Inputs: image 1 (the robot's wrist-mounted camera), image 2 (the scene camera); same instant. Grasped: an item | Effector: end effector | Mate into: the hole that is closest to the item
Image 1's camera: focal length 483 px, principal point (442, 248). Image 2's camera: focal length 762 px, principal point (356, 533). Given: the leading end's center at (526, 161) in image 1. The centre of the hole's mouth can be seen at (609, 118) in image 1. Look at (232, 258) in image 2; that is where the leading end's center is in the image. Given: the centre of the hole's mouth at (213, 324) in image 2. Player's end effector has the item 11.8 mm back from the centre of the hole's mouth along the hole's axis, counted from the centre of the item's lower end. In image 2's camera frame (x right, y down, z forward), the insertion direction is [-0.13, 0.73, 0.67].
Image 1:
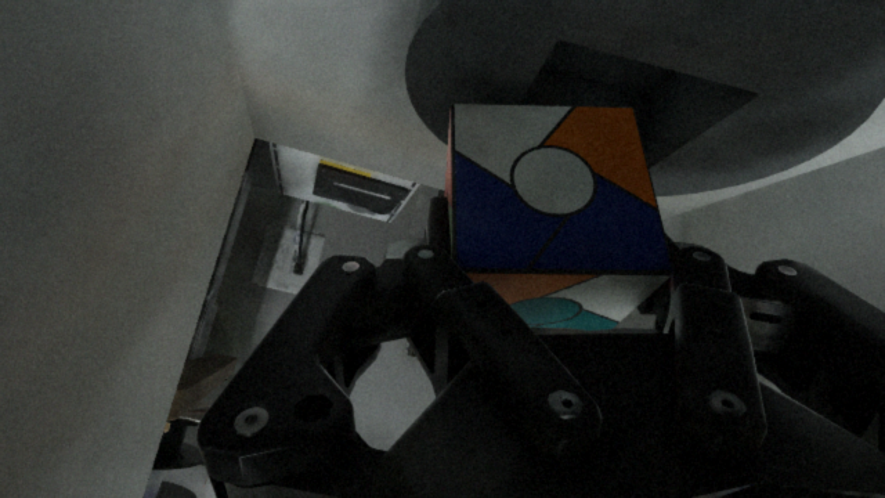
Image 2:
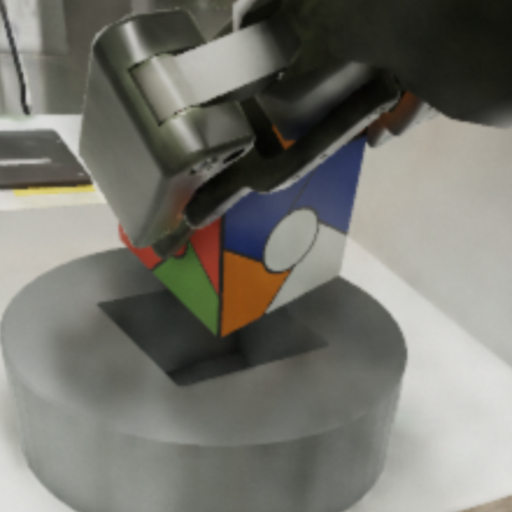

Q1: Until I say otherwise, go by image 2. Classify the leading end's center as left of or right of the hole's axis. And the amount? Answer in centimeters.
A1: Right, 0.6 cm
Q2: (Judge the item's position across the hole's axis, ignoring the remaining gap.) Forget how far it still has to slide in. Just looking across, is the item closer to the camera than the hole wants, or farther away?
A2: farther away
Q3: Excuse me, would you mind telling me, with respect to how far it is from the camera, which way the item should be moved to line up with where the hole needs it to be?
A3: Nearer the camera
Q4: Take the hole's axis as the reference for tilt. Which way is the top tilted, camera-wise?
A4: Toward the camera.
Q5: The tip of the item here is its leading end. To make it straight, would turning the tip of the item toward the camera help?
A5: Yes
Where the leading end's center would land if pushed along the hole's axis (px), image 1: (530, 132)
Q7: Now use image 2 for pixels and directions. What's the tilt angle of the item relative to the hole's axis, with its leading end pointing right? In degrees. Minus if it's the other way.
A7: -1
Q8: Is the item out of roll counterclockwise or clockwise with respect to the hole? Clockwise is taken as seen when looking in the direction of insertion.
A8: Counterclockwise
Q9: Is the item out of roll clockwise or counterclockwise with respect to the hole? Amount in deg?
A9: Counterclockwise, 8°
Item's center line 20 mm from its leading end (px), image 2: (234, 211)
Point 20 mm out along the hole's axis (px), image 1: (602, 174)
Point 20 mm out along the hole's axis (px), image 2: (213, 269)
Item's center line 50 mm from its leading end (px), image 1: (539, 290)
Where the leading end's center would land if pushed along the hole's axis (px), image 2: (231, 288)
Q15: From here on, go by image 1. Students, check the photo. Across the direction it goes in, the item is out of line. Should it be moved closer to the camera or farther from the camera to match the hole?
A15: Closer
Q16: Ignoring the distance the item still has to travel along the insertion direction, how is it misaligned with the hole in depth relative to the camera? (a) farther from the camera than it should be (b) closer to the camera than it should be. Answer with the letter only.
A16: a
